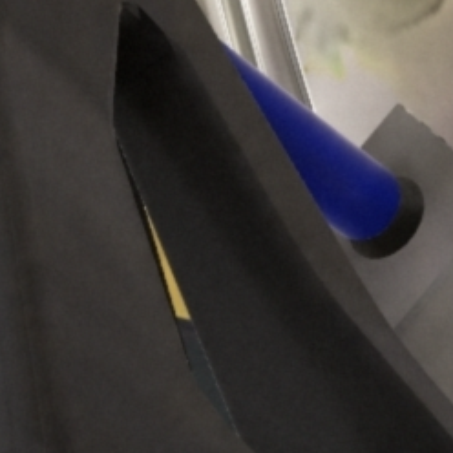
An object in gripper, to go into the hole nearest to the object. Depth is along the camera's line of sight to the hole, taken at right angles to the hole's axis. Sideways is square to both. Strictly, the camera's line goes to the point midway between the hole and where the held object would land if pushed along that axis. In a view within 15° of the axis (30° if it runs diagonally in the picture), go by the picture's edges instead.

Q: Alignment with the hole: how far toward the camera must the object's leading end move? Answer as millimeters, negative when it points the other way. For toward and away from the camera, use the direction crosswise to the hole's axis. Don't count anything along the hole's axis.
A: 0.3
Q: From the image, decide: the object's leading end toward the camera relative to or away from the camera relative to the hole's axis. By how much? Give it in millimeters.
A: away, 0.3 mm
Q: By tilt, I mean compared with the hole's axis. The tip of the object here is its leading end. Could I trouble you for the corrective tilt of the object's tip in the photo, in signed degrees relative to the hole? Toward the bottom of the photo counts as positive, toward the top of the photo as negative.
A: +2°
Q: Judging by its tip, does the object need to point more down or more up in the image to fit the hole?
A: down
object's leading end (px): [369, 205]
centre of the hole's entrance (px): [385, 217]
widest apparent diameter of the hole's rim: 92 px
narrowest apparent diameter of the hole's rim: 65 px
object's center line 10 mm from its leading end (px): [296, 151]
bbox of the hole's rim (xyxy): [348, 176, 423, 258]
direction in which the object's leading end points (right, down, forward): [0.58, 0.53, 0.62]
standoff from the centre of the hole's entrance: 1.8 mm
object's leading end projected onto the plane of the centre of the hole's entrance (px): [382, 216]
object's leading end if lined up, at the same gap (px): [372, 206]
